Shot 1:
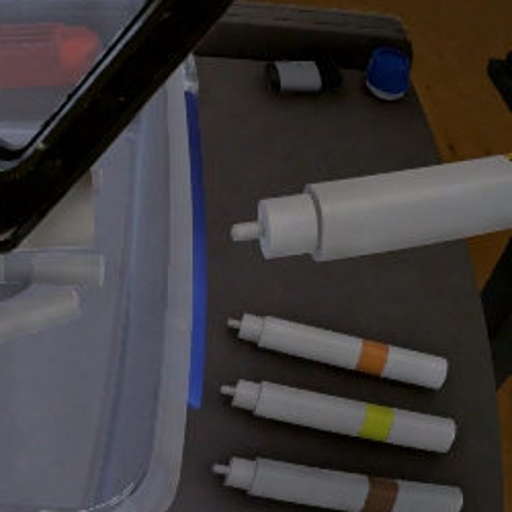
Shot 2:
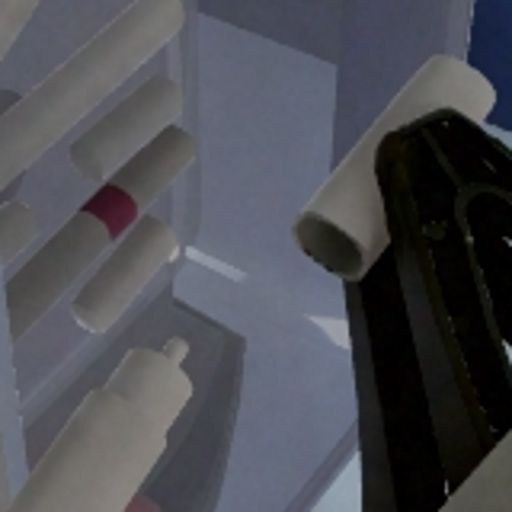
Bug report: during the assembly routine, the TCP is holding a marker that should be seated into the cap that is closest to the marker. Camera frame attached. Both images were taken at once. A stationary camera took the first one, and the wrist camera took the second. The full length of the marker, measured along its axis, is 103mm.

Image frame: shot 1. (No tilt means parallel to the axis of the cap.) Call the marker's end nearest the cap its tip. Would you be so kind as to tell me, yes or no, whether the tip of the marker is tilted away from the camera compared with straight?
Yes
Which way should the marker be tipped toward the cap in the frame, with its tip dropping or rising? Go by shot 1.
rising
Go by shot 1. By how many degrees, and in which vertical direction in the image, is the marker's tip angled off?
2.5° down
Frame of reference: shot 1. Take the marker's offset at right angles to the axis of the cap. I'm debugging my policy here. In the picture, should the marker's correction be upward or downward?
Upward
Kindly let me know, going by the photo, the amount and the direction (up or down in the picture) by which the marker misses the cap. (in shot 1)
Down, 6.2 mm
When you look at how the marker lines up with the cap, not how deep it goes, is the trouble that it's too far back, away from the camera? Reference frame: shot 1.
Yes
